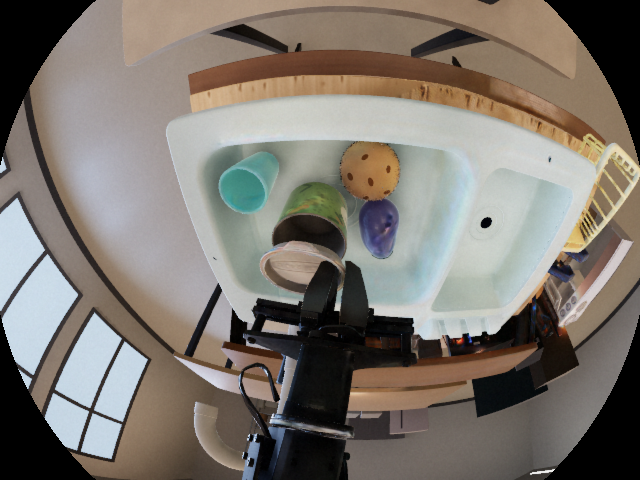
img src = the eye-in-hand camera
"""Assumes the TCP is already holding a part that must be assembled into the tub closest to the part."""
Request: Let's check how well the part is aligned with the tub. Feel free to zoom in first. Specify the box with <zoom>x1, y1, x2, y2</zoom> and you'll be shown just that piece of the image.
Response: <zoom>230, 190, 350, 310</zoom>
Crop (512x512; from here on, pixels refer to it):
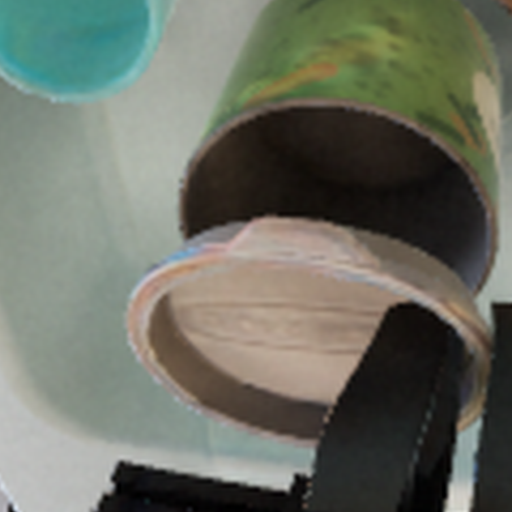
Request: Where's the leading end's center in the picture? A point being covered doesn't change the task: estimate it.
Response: (319, 319)
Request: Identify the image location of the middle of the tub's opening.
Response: (334, 235)
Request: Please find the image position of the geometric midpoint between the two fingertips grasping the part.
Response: (478, 347)
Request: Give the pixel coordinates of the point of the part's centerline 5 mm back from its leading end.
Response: (314, 342)
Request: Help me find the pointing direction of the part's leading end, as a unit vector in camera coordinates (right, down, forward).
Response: [0.13, -0.75, 0.65]
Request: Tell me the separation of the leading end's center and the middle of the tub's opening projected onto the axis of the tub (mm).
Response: 22.1
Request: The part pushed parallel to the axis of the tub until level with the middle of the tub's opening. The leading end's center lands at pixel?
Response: (338, 237)
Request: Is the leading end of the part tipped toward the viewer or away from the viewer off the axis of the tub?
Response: toward
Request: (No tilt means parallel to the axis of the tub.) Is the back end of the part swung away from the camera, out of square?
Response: Yes
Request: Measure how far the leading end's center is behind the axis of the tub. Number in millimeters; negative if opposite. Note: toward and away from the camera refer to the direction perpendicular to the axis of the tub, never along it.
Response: 0.2
